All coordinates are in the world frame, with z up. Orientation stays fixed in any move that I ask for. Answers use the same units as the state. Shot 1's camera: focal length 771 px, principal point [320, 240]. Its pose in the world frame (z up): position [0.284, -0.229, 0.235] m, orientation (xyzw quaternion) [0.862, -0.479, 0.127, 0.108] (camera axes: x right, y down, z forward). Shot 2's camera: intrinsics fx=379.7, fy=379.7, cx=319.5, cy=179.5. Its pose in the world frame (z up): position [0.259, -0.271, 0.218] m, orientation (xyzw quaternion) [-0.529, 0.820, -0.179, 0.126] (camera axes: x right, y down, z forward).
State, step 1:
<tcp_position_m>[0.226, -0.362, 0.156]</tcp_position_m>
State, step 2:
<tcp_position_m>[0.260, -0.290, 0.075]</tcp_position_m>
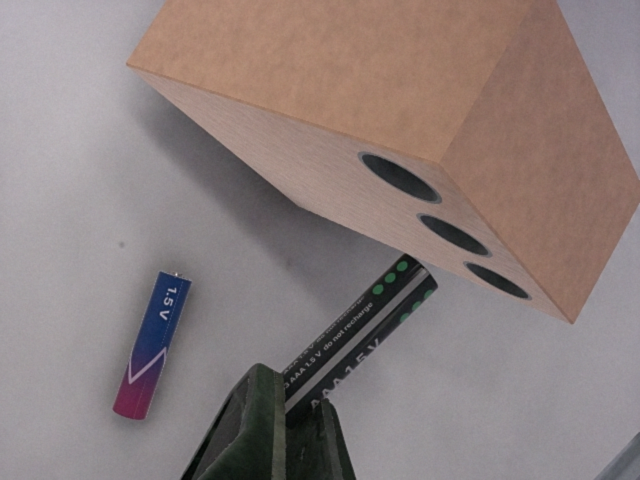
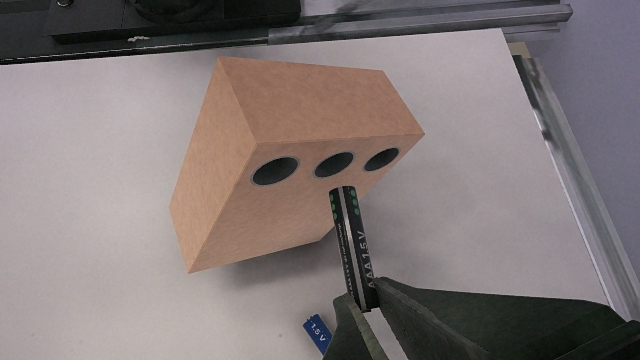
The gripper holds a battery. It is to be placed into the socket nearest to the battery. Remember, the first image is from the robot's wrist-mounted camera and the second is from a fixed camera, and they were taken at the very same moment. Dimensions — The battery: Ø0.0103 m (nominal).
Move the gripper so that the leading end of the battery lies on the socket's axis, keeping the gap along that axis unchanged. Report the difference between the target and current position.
[0.000, -0.001, 0.003]
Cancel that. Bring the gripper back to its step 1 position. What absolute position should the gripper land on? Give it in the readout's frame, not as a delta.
[0.226, -0.362, 0.156]
